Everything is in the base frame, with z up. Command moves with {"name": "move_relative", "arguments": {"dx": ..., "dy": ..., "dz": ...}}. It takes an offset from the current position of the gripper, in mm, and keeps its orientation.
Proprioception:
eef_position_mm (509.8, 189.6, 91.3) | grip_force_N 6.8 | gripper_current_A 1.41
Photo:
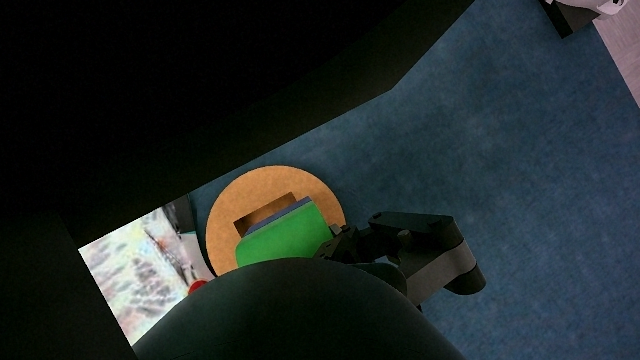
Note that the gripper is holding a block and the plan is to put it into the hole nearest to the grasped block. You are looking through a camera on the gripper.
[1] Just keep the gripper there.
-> {"name": "move_relative", "arguments": {"dx": 0.0, "dy": 0.0, "dz": 0.0}}
